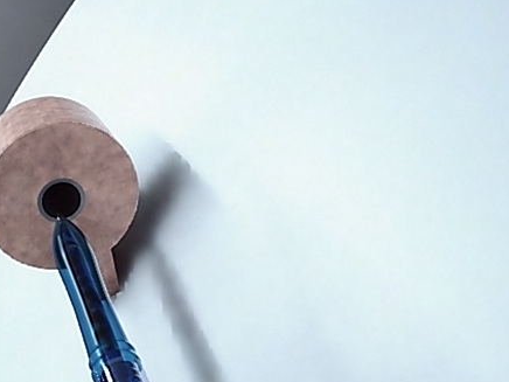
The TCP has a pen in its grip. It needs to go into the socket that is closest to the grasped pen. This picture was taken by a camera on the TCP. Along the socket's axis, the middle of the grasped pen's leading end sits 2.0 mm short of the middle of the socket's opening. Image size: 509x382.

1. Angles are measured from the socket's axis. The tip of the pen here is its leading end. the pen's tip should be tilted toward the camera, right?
no

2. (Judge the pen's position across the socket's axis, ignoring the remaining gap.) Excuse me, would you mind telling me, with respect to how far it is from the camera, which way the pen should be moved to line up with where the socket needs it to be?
Nearer the camera

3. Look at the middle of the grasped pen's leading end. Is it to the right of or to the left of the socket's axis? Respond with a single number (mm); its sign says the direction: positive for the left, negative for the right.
1.9

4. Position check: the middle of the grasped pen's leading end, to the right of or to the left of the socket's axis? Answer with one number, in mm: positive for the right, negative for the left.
-1.9
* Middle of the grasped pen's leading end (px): (58, 212)
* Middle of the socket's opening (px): (61, 200)
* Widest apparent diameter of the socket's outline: 40 px
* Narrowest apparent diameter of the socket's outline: 36 px
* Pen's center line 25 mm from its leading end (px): (79, 272)
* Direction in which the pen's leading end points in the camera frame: [-0.38, -0.67, 0.63]
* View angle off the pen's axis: 37 degrees
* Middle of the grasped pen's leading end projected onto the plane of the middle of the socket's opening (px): (57, 209)
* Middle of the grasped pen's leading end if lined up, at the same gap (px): (62, 203)
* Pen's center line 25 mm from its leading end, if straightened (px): (74, 257)
